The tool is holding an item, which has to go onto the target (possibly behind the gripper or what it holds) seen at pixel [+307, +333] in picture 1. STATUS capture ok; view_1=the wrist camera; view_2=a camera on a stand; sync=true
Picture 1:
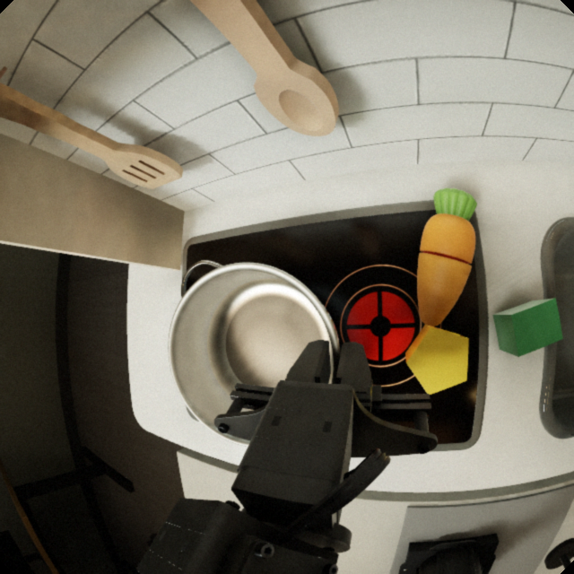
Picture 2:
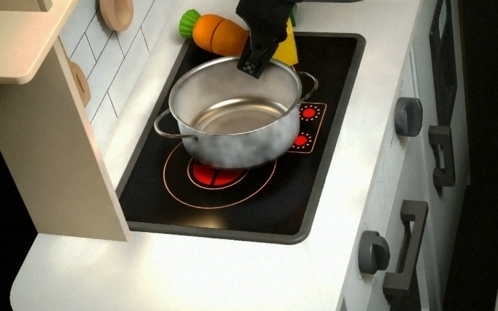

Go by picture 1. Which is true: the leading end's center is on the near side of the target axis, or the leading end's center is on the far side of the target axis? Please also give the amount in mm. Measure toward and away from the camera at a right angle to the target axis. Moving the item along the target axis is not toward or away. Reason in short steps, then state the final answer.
Picture 1: leading end at [271, 348], target at [307, 333]
Picture 2: leading end at [242, 137], target at [240, 123]
Let g be the gap along the axis, d the offset away from picture 1's camera, and s the offset downward in picture 1
s ≈ 5.0 mm
In picture 1 it looks 31.0 mm out along the axis: 0.34 g + 0.94 d - 0.03 s = 31.0
In picture 2 it looks -12.5 mm out along the axis: 0.74 g - 0.66 d - 0.16 s = -12.5
Solving: g = 10.4 mm, d = 29.4 mm
Answer: Far side, 29.4 mm

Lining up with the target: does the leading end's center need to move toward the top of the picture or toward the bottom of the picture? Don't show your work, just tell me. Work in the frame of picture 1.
Up

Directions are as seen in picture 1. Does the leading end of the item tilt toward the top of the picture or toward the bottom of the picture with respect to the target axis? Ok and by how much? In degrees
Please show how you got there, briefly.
Leading end at [271, 348]
50 mm back along its center line: [242, 360]
If it were straight, that would be at [235, 356]
The difference has a component of 5.0 px toward the bottom of the picture
At about 1.57 px/mm, that's 5.0 / 1.57 = 3.2 mm
Its rear end leans asin(3.2 / 50) = 4° that way, so its leading end points toward the top of the picture
Answer: Up, 4°

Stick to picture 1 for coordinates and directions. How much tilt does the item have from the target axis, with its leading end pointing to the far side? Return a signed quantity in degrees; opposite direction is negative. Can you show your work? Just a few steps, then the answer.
If it were straight, the item would be seen about 28° from end-on
It's seen about 23° from end-on
Its rear end leans 28 - 23 = 5° to the near side, so its leading end points to the far side
Answer: 5
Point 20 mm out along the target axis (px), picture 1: [298, 335]
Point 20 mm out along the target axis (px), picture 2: [236, 108]
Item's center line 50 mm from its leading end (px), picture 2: [235, 94]
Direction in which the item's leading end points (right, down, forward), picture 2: [0.12, 0.77, 0.63]
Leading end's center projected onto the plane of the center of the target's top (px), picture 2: [244, 144]
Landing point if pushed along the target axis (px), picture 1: [276, 346]
